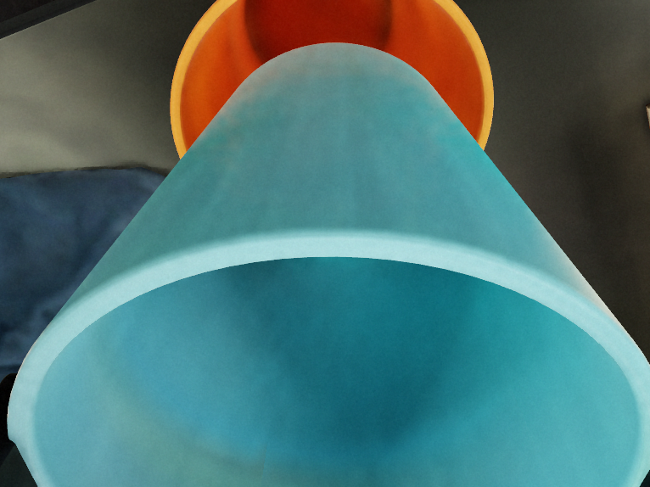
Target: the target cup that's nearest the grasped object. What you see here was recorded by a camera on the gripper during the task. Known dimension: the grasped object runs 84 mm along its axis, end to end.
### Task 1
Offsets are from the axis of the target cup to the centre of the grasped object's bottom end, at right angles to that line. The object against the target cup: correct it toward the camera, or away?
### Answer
toward the camera
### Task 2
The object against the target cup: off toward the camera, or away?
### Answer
away
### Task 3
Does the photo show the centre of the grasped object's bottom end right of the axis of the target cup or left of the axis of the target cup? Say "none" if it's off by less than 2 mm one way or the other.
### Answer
none
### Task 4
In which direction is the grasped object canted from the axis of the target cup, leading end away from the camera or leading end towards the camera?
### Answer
away
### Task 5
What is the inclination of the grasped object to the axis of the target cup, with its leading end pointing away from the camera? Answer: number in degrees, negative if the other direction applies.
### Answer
2
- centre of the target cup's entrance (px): [334, 128]
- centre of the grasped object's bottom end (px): [335, 157]
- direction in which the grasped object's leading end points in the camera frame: [0.02, -0.61, 0.79]
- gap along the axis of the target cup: 8.9 mm
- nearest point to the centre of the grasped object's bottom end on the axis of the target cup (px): [336, 146]
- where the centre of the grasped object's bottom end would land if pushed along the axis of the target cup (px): [332, 139]
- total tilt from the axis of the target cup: 4°
